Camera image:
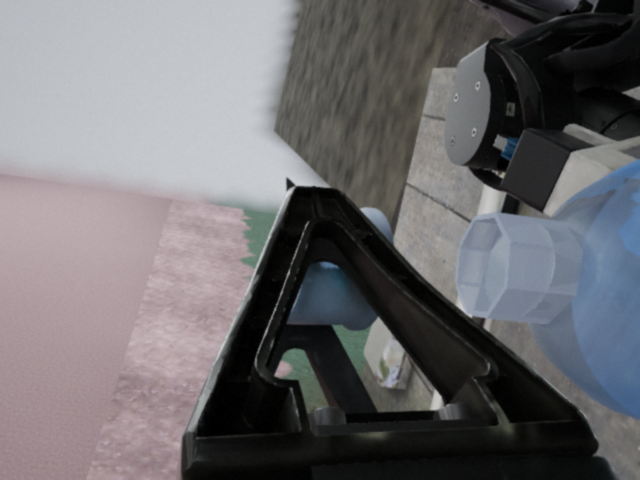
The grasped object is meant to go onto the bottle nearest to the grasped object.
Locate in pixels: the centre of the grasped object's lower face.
(362, 269)
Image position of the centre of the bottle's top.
(480, 264)
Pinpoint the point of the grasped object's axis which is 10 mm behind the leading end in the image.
(328, 264)
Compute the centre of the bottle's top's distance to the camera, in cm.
15.3 cm
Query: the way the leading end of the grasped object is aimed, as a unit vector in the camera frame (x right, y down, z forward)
[0.93, 0.13, 0.36]
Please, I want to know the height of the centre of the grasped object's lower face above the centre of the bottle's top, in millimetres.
27 mm
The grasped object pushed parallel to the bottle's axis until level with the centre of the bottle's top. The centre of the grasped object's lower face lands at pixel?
(456, 281)
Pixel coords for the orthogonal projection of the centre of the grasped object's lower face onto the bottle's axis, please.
(380, 250)
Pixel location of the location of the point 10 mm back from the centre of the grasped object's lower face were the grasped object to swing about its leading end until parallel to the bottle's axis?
(326, 264)
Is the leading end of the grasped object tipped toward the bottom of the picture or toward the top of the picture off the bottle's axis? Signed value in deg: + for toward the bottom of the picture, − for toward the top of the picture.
0
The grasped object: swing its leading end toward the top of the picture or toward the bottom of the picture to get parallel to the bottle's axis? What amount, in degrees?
0°
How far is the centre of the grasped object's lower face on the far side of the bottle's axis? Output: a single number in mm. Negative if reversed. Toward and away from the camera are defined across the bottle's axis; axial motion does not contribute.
12
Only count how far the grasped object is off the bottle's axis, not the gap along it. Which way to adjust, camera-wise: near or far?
Near.
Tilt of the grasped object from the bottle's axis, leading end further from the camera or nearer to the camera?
Further
